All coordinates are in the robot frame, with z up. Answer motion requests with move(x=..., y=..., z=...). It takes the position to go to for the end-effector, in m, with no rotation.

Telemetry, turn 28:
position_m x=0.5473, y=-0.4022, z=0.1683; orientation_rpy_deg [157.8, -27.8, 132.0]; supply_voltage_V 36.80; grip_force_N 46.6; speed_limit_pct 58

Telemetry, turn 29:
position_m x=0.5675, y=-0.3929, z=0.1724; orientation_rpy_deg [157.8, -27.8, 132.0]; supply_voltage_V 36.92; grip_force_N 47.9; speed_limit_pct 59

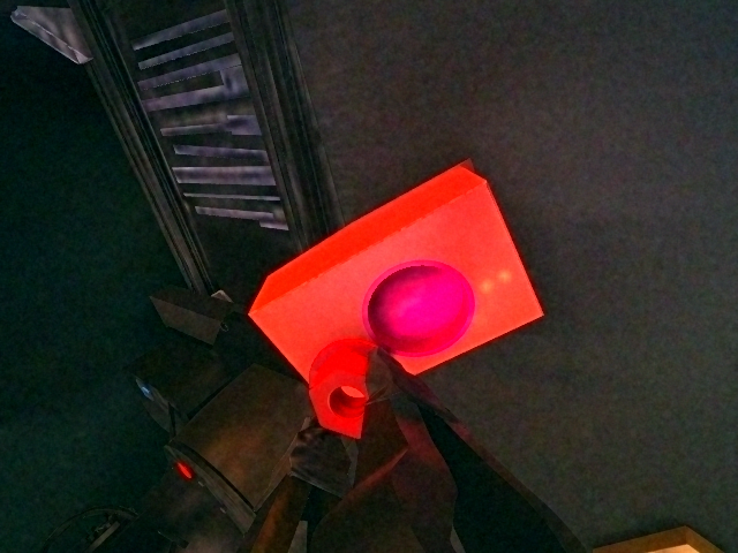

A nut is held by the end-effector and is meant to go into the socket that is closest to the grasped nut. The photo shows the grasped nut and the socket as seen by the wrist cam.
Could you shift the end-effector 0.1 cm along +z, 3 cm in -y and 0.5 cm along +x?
move(x=0.5725, y=-0.4229, z=0.1734)

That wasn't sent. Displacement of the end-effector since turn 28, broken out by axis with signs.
x=0.0202, y=0.0093, z=0.0041

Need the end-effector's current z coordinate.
0.1724
